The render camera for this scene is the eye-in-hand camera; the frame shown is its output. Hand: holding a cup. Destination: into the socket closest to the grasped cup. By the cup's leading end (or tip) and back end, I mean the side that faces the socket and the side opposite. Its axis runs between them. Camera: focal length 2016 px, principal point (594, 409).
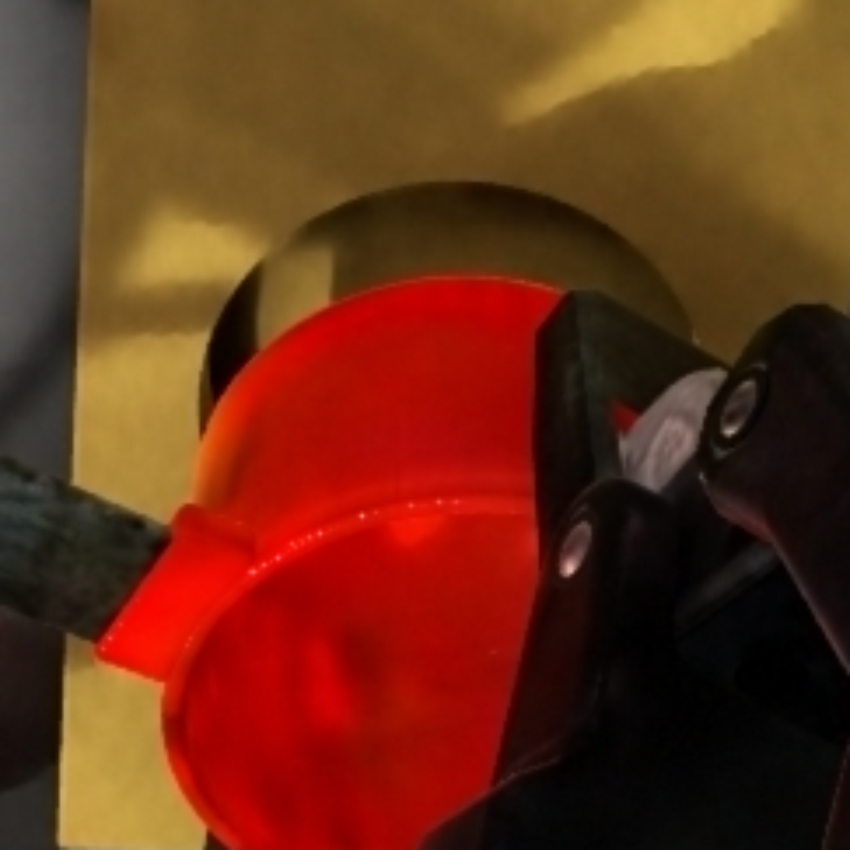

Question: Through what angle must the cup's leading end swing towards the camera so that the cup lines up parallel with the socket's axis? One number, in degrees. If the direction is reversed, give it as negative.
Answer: -10

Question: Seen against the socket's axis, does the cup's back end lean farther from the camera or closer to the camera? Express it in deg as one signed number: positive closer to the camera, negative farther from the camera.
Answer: -10

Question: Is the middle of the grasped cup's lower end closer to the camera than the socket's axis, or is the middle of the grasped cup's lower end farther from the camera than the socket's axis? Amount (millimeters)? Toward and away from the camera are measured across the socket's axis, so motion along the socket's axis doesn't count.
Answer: 0 mm

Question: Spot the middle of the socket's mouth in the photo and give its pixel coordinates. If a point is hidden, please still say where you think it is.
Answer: (455, 417)

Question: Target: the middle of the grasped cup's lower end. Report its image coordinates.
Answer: (459, 473)

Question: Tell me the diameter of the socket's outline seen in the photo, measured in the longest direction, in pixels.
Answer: 508

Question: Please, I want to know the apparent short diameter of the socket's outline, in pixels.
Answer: 442

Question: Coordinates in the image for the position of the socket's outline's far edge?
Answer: (464, 626)

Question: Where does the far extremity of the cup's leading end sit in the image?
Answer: (466, 649)

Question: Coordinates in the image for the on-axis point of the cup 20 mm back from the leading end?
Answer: (466, 614)

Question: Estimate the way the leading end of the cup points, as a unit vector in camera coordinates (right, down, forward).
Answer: [-0.09, -0.62, 0.78]

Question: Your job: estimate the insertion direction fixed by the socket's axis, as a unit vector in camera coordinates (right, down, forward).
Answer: [-0.08, -0.48, 0.87]

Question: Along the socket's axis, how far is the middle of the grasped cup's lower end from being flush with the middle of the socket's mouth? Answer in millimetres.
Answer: 11 mm

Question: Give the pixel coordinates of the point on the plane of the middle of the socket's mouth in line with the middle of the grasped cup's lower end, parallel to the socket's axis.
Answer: (456, 418)

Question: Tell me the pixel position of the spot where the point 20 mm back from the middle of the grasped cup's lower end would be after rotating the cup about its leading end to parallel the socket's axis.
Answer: (463, 585)
